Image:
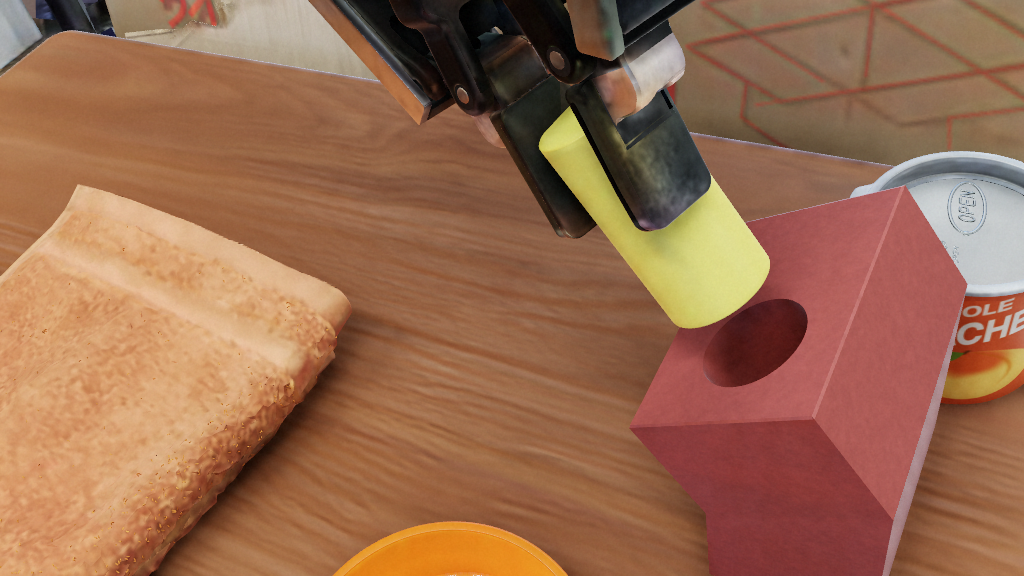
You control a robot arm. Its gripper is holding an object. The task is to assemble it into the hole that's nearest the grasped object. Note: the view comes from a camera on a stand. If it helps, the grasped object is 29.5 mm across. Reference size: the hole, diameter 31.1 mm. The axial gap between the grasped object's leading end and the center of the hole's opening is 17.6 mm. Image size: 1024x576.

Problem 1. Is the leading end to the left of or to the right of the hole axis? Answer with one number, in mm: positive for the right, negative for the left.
+1.5
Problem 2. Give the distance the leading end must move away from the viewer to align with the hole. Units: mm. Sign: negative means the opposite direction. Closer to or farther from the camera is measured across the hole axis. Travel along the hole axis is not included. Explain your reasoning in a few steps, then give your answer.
Leading end at (719, 288), hole at (753, 341)
Gap along the axis ≈ 17.6 mm
Pushed straight in, it lands at (754, 333)
Its miss has a component of 5.8 px away from the viewer
Scale that way ≈ 2.15 px/mm
Offset = 5.8 / 2.15 = 2.7 mm
Answer: -2.7
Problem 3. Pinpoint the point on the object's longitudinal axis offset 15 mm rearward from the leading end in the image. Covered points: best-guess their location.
(688, 246)
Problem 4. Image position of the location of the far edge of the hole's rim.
(734, 316)
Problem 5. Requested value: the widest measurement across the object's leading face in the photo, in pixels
115
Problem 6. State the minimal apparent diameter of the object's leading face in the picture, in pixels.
53
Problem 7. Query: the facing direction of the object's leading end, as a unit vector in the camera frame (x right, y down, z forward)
[0.60, 0.72, 0.35]
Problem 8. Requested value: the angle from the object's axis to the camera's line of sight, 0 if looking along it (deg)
62
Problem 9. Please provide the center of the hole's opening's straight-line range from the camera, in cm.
27.2 cm
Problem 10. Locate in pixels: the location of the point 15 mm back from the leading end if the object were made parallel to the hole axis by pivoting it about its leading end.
(688, 248)
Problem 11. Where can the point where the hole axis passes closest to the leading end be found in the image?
(718, 296)
